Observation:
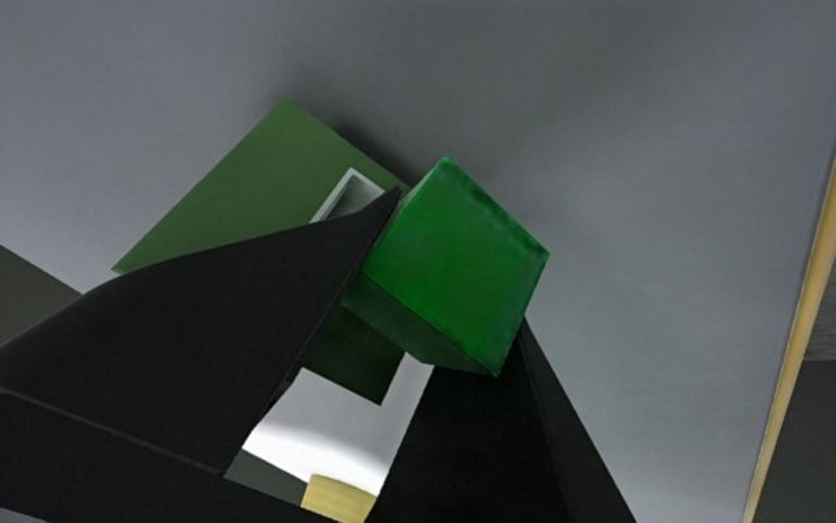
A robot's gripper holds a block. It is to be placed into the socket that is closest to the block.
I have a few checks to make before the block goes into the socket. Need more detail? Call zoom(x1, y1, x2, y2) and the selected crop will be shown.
zoom(200, 90, 580, 470)
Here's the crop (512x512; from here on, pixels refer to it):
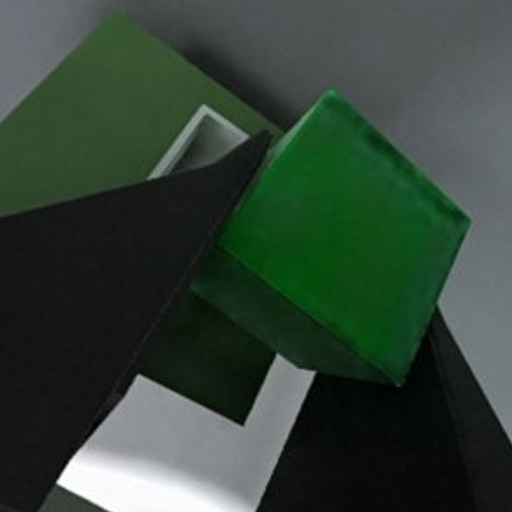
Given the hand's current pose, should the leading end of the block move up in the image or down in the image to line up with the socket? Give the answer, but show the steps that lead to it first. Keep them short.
Leading end at (277, 262), socket at (234, 208)
Gap along the axis ≈ 4.2 mm
Pushed straight in, it lands at (271, 265)
Its miss has a component of 53.1 px down in the image
Scale that way ≈ 3.65 px/mm
Offset = 53.1 / 3.65 = 14.5 mm
=> Up
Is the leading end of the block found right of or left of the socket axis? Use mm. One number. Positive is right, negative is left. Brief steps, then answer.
Leading end at (277, 262), socket at (234, 208)
Gap along the axis ≈ 4.2 mm
Pushed straight in, it lands at (271, 265)
Its miss has a component of 38.9 px right
Scale that way ≈ 3.58 px/mm
Offset = 38.9 / 3.58 = 10.9 mm
=> +10.9
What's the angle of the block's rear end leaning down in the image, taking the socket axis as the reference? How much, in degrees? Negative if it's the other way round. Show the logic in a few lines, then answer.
Leading end at (277, 262)
30 mm back along its center line: (338, 239)
If it were straight, that would be at (337, 236)
The difference has a component of 3.4 px down in the image
At about 5.0 px/mm, that's 3.4 / 5.0 = 0.7 mm
Its rear end leans asin(0.7 / 30) = 1° that way, so its leading end points up in the image
=> +1
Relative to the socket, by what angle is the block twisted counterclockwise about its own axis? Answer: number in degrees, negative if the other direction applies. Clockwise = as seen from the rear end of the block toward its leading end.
-6
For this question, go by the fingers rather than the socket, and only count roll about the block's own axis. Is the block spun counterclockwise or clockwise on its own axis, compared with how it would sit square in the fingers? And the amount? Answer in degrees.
6 degrees clockwise
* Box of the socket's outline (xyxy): [124, 112, 321, 308]
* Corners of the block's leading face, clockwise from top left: (258, 162), (363, 252), (299, 369), (170, 275)
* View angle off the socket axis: 24 degrees
